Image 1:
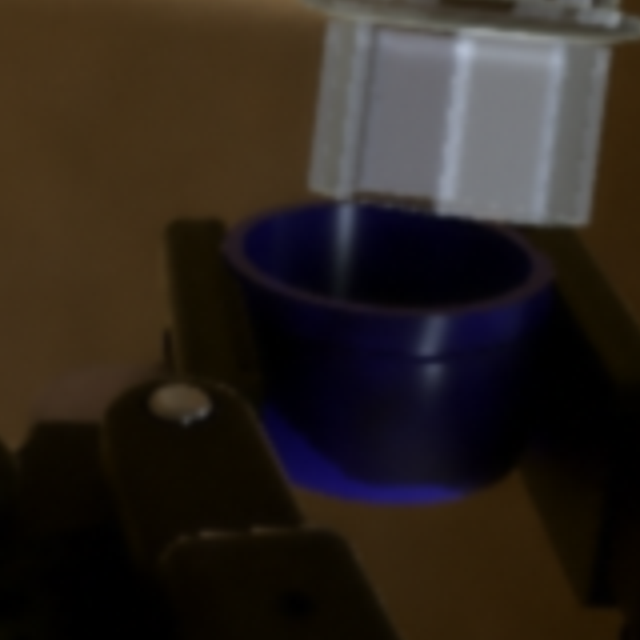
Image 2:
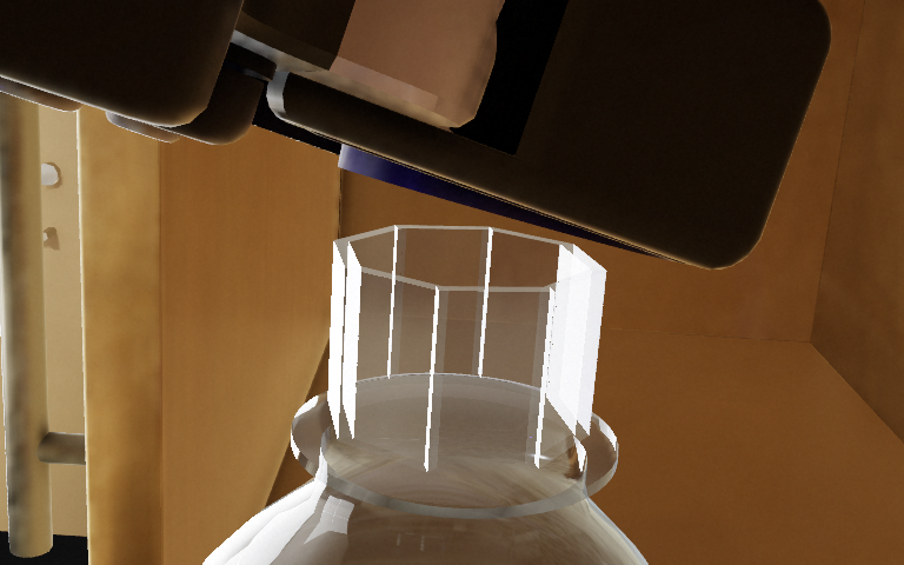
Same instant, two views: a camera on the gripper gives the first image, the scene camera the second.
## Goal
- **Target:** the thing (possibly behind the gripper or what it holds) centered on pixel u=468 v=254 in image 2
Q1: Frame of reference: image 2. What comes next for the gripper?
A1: Tilt the gripped cap's tail end 12° left and 11° towards the camera, pivoting on its leading end. Shift the gripped cap 3 mm left and 4 mm away from the camera. Then guide it straight on.
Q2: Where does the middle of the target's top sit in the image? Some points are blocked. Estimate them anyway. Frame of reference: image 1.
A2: (444, 206)
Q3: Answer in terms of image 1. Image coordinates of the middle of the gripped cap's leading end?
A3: (385, 251)
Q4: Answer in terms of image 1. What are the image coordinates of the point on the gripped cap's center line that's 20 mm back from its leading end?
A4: (371, 441)
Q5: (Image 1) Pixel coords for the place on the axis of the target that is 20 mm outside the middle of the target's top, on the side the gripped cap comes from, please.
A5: (418, 416)
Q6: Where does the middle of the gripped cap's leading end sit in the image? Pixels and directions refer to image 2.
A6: (505, 213)
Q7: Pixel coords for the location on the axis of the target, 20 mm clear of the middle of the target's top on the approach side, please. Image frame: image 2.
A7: (483, 35)
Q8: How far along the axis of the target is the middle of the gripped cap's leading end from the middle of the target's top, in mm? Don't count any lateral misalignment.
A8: 5 mm
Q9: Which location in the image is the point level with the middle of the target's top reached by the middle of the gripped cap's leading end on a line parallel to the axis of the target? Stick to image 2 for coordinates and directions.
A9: (500, 267)
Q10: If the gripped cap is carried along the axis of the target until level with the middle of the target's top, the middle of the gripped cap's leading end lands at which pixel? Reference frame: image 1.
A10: (391, 199)
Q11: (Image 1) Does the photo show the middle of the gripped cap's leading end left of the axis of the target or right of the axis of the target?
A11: left
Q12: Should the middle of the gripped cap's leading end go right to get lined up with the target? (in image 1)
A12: yes
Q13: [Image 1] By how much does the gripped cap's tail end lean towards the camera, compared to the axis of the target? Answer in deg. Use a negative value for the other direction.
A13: -15
